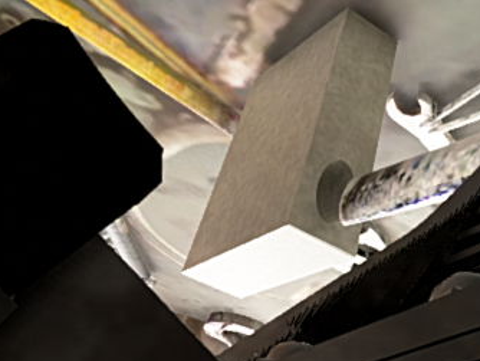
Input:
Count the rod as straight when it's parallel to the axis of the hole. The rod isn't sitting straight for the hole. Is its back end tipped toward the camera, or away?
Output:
Toward

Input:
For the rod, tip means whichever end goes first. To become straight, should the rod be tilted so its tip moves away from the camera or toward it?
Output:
It should be tilted so its tip moves toward the camera.

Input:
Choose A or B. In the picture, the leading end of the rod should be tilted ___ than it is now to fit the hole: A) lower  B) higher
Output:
A

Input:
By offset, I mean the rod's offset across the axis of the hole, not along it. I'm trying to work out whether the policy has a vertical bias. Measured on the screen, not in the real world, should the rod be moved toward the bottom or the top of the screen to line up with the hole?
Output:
Top

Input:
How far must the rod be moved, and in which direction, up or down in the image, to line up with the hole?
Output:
4 mm up

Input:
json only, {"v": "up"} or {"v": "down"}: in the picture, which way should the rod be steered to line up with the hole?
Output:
{"v": "up"}

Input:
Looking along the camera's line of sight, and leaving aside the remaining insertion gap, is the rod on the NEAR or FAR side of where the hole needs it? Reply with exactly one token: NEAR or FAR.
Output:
FAR

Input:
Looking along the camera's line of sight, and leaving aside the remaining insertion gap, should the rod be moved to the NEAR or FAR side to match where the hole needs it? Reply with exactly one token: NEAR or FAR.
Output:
NEAR

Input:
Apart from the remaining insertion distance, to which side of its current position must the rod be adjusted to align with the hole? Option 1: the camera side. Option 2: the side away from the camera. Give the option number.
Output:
1
